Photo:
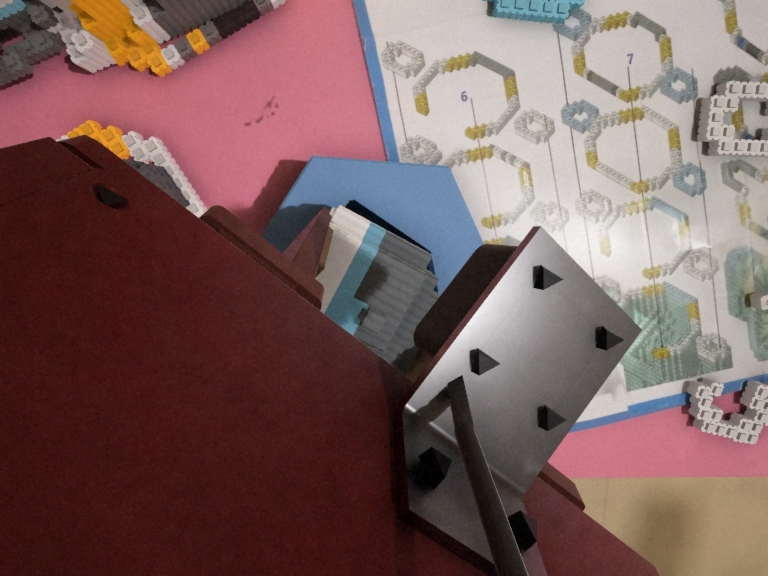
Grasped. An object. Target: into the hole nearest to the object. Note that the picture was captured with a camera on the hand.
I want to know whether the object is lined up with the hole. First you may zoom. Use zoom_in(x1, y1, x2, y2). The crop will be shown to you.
zoom_in(250, 180, 510, 440)
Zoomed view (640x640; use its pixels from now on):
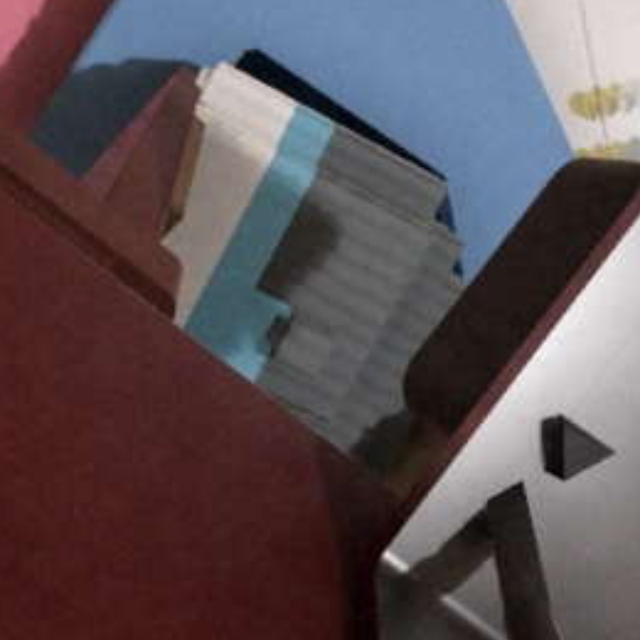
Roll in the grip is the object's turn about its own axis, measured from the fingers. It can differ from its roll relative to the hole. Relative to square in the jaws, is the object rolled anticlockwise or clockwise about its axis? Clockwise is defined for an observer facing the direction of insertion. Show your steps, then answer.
Across its leading end, its midline runs from (148, 180) to (431, 326)
Square in the fingers, that would run from (169, 150) to (410, 355)
So it's rolled about 13° anticlockwise
Final answer: anticlockwise
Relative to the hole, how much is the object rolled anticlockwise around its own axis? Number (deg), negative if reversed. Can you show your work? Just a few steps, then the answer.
Across its leading end, its midline runs from (148, 180) to (431, 326)
Matched to the hole, that would run from (156, 166) to (423, 340)
So it's rolled about 6° anticlockwise
Final answer: 6
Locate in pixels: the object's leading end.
(292, 255)
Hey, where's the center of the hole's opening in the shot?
(303, 243)
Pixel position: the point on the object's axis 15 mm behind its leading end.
(295, 275)
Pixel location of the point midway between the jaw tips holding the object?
(295, 267)
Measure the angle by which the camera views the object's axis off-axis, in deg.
10
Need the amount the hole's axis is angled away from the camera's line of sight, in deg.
9
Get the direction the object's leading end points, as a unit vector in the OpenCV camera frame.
[-0.06, -0.19, 0.98]
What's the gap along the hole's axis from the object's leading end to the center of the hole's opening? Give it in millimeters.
Hard to tell when looking along the axis: roughly 0 to 18 mm. A look from the side would settle it.
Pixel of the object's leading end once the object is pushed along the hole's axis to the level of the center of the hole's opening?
(291, 246)
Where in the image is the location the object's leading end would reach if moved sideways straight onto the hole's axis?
(305, 251)
